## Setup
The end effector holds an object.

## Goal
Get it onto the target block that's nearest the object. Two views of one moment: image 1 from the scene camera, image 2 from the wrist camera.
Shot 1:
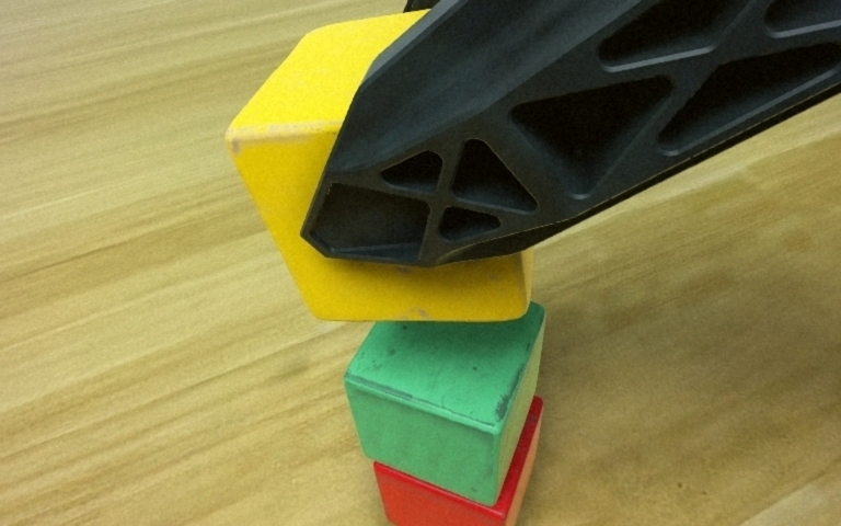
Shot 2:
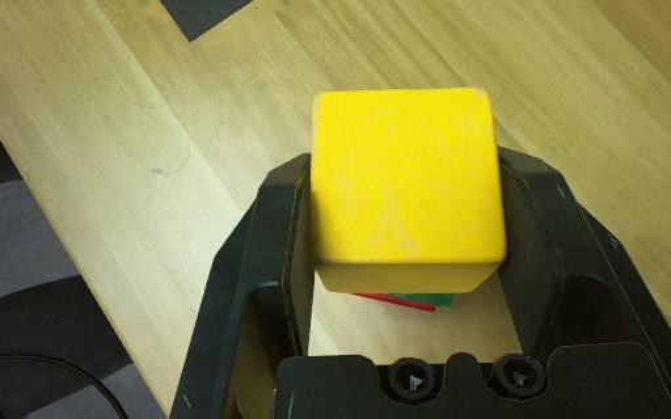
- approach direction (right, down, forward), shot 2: [0.09, 0.17, 0.98]
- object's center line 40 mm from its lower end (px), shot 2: (404, 169)
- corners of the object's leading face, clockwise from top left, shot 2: (326, 161), (461, 158), (472, 293), (325, 294)
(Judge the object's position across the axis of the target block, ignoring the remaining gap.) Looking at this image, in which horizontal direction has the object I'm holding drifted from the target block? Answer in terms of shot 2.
To the left.
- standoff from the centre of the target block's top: 34.6 mm
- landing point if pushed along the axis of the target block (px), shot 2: (392, 237)
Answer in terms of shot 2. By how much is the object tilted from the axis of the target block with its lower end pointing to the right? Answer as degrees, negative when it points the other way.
-1
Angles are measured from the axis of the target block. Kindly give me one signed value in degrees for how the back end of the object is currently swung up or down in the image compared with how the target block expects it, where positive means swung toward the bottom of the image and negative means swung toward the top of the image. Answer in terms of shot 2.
-9°
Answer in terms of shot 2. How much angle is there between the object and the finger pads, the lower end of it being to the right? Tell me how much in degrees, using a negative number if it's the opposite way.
0
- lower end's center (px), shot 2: (395, 224)
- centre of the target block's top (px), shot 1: (448, 338)
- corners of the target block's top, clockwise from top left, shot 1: (408, 265), (549, 302), (500, 434), (338, 376)
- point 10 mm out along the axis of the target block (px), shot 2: (408, 237)
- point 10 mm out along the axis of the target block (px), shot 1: (446, 312)
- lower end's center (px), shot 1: (433, 249)
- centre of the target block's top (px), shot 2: (406, 240)
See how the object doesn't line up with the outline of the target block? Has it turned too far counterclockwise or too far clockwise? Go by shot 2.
counterclockwise
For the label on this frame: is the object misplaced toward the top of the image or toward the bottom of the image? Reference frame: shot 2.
Top
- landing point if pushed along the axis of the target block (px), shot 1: (440, 353)
